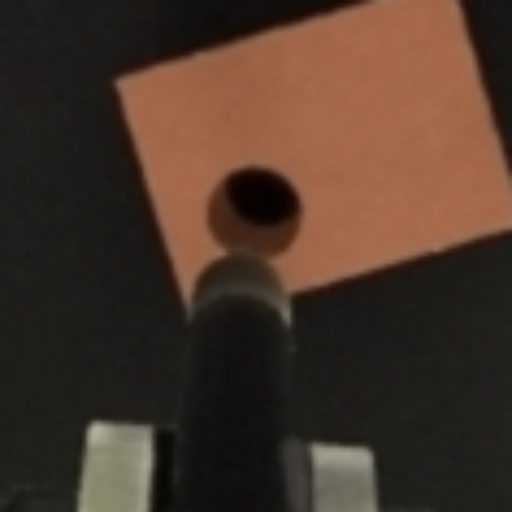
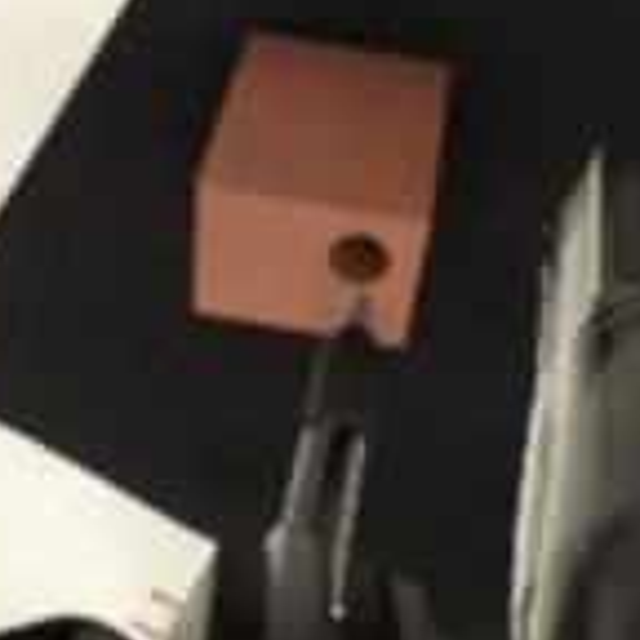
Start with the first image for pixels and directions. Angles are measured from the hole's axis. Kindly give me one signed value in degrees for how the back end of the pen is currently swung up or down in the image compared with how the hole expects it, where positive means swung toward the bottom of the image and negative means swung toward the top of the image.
+5.0°

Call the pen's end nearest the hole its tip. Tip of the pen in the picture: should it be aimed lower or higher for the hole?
lower

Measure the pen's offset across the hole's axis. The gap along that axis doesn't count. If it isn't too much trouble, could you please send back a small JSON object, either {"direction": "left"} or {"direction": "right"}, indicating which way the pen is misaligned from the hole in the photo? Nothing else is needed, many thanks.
{"direction": "left"}

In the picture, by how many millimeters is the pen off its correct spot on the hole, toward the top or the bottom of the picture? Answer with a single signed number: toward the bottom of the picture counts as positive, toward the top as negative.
+4.1 mm

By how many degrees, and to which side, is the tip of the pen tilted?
2.4° to the left

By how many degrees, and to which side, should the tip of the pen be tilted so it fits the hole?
2.4° to the right

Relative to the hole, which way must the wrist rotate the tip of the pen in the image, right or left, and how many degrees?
Right, 2.4 degrees
